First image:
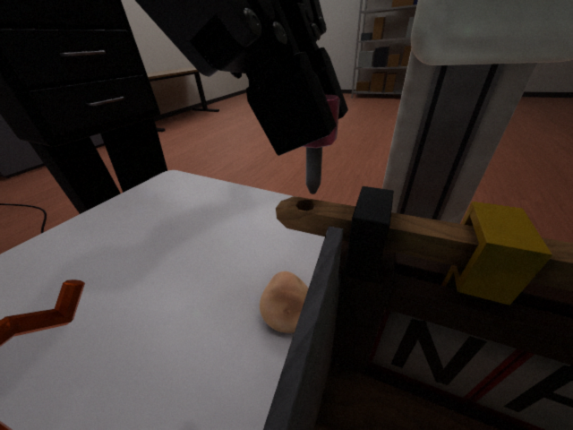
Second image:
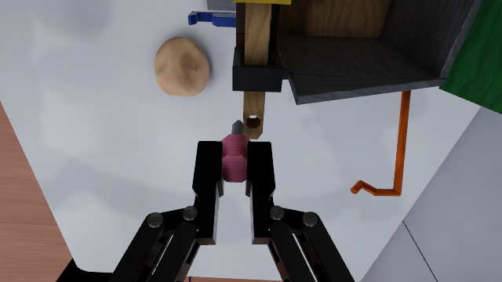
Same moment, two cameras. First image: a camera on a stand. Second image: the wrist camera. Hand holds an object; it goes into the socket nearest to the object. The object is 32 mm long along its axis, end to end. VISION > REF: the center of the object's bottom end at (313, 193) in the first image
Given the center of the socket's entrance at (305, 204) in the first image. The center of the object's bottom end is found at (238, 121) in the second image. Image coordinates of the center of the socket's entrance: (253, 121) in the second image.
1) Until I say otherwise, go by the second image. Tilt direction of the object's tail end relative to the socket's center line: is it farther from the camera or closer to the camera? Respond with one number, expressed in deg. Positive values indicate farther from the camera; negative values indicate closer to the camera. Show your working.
Leading end at (238, 121)
30 mm back along its center line: (234, 166)
If it were straight, that would be at (236, 166)
The difference has a component of 0.6 px closer to the camera
At about 2.19 px/mm, that's 0.6 / 2.19 = 0.3 mm
Its tail end leans asin(0.3 / 30) = 1° that way, so its leading end points farther from the camera
Answer: -1
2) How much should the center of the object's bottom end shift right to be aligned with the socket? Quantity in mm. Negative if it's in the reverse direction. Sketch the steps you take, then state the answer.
Leading end at (238, 121), socket at (253, 121)
Gap along the axis ≈ 1.2 mm
Pushed straight in, it lands at (238, 120)
Its miss has a component of 14.5 px left
Scale that way ≈ 2.26 px/mm
Offset = 14.5 / 2.26 = 6.4 mm
Answer: +6.4
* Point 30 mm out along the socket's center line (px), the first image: (304, 114)
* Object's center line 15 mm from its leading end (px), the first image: (314, 153)
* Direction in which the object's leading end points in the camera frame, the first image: [0.04, 0.82, 0.57]
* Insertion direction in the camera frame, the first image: [0.06, 0.81, 0.59]
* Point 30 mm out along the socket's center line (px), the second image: (255, 166)
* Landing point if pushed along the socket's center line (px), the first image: (312, 196)
